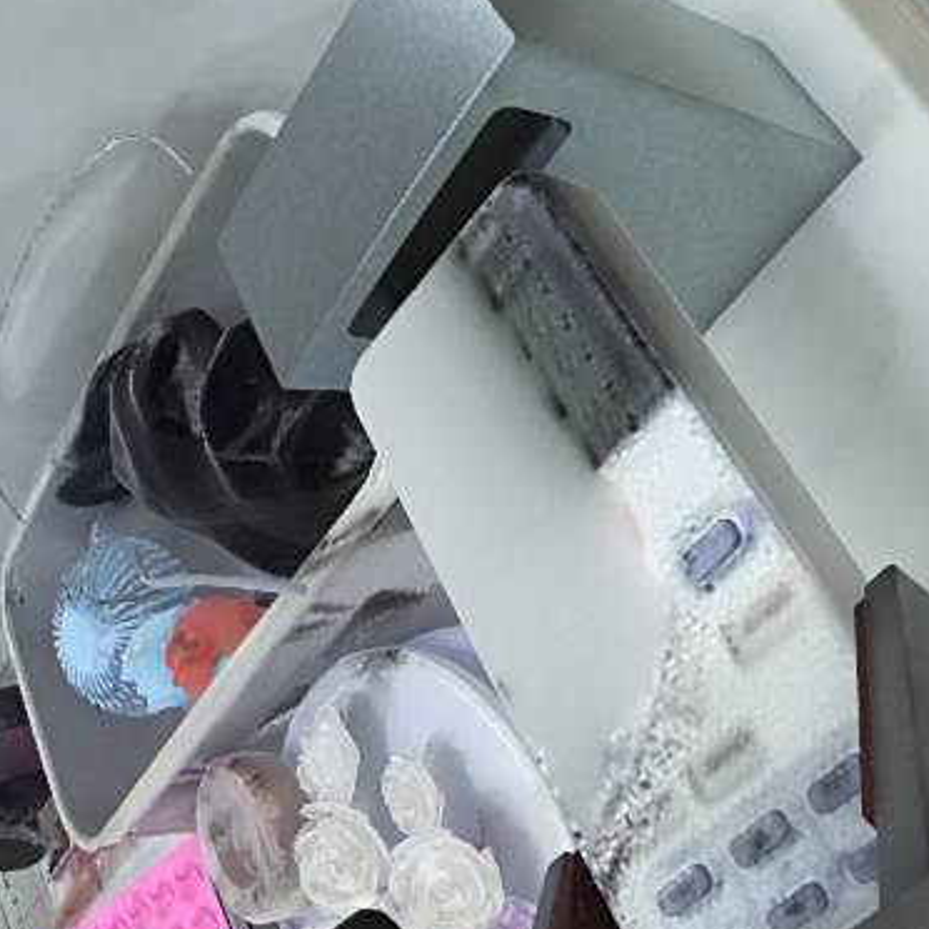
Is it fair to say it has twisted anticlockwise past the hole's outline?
No
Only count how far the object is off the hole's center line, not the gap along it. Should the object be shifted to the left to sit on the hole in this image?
No
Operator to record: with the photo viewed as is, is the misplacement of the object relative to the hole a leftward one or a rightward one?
Leftward
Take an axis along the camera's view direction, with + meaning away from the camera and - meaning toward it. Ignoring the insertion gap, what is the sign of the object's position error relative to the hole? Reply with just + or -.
-
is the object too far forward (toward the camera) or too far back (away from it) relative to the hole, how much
too far forward, 8.9 mm
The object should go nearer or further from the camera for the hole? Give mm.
Further, 8.9 mm.
